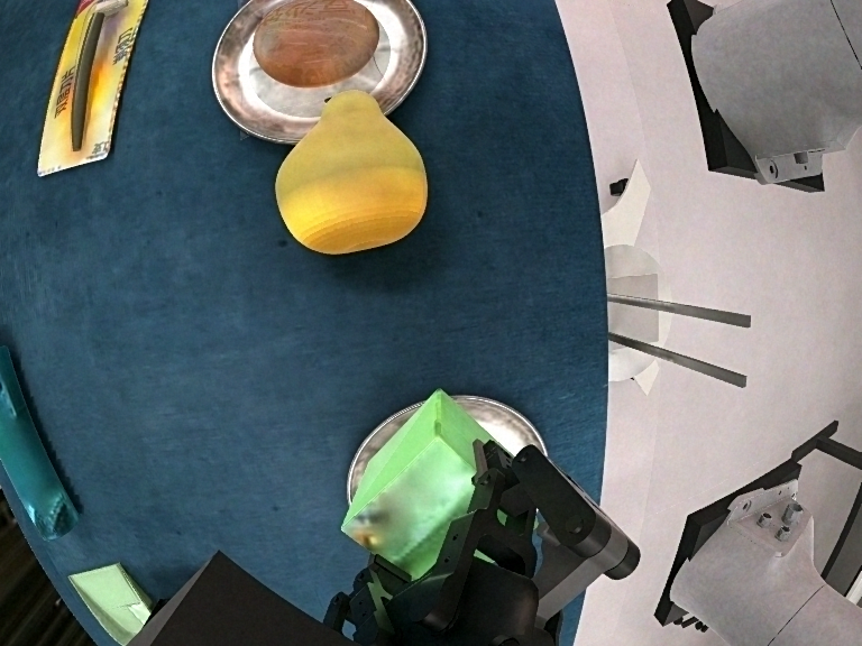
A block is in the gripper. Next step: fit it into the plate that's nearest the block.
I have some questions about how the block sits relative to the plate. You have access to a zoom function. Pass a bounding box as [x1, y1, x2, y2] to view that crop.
[250, 160, 700, 610]
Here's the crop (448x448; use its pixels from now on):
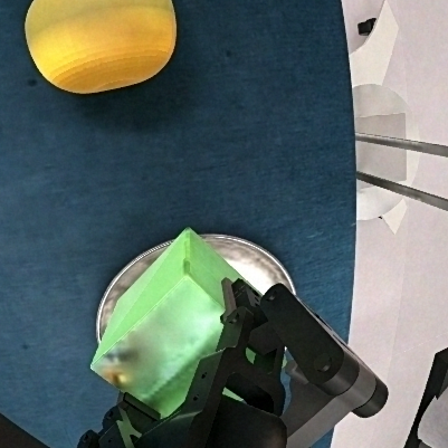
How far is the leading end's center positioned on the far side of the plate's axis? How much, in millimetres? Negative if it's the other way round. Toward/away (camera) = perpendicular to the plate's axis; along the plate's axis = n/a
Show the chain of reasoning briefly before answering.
Leading end at (191, 299), plate at (201, 331)
Gap along the axis ≈ 7.0 mm
Pushed straight in, it lands at (189, 294)
Its miss has a component of 38.4 px nearer to the camera
Scale that way ≈ 1.28 px/mm
Offset = 38.4 / 1.28 = 30.0 mm
Answer: -30.0
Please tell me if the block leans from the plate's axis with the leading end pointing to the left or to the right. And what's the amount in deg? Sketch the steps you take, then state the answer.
Leading end at (191, 299)
50 mm back along its center line: (193, 346)
If it were straight, that would be at (206, 345)
The difference has a component of 13.5 px to the left
At about 2.0 px/mm, that's 13.5 / 2.0 = 6.8 mm
Its back end leans asin(6.8 / 50) = 8° that way, so its leading end points to the right
Answer: 8 degrees right
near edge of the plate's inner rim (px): (173, 244)
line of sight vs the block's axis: 29 degrees
